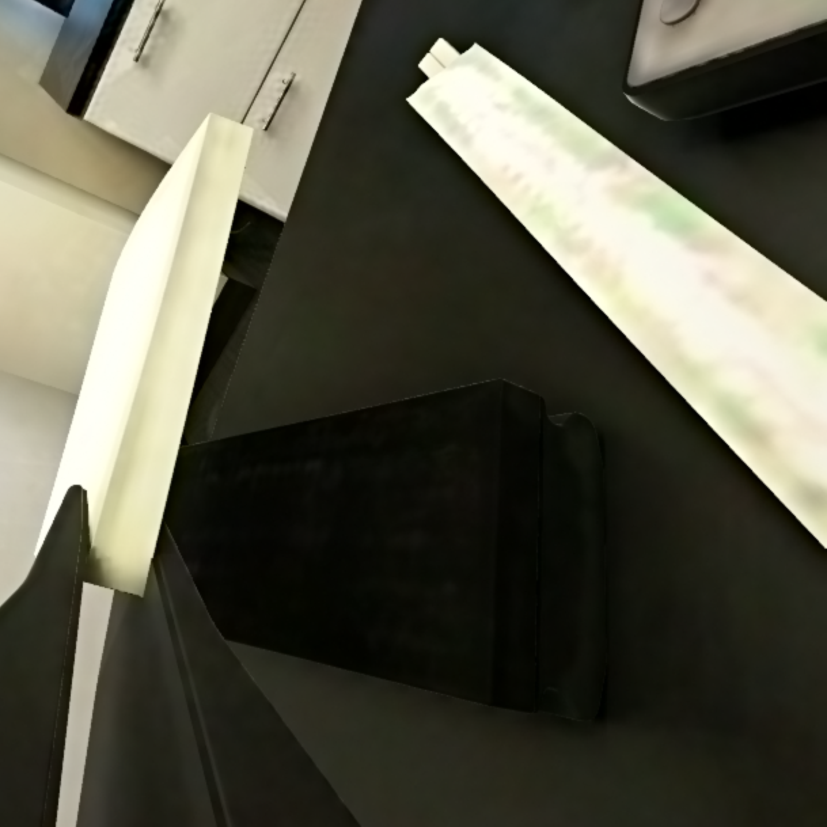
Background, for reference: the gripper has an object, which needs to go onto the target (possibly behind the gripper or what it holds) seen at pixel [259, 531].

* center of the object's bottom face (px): [145, 386]
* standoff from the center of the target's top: 44.8 mm
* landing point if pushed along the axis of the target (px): [316, 443]

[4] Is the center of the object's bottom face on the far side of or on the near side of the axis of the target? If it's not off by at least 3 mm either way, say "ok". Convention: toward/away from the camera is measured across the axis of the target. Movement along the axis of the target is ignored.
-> near side

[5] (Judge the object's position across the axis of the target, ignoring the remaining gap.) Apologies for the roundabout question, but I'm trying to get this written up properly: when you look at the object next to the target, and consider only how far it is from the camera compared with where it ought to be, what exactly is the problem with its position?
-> It's too close to the camera

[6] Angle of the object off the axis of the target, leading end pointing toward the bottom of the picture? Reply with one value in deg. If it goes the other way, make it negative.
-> 0

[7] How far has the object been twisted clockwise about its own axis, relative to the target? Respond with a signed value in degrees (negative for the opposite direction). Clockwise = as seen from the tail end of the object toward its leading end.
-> 3

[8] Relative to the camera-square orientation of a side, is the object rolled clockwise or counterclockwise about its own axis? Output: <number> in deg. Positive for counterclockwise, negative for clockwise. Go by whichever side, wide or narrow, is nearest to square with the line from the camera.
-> 14

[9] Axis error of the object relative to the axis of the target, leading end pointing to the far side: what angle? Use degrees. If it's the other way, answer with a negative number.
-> -12

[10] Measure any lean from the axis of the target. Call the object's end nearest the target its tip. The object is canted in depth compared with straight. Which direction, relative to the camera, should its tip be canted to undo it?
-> Away from the camera
